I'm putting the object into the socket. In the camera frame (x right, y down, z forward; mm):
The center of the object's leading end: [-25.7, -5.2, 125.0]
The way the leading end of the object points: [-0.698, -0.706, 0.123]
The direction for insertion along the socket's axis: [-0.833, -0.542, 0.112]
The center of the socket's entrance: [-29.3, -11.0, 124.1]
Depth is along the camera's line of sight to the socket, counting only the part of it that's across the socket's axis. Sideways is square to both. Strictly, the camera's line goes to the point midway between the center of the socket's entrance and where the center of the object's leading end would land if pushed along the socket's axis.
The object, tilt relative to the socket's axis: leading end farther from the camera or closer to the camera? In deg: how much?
0 deg
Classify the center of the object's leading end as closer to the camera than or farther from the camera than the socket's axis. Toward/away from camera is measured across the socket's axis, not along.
Farther
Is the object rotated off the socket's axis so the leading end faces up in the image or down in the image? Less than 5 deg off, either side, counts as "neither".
Up
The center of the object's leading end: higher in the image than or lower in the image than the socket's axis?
Lower
